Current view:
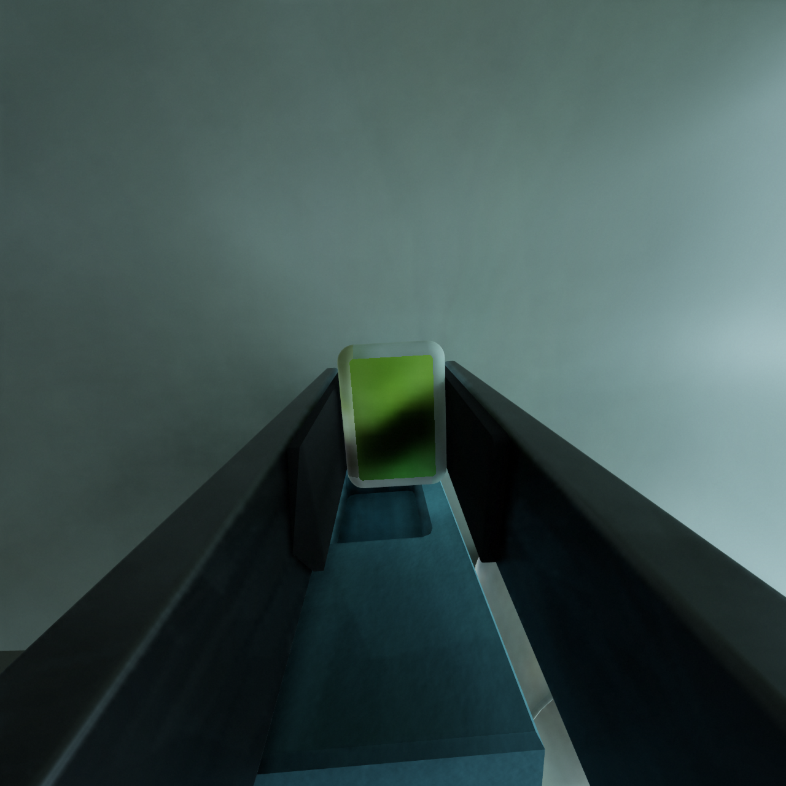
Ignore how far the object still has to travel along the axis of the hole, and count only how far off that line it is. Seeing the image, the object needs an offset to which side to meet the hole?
The left
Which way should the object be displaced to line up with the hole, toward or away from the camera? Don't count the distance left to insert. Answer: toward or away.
toward
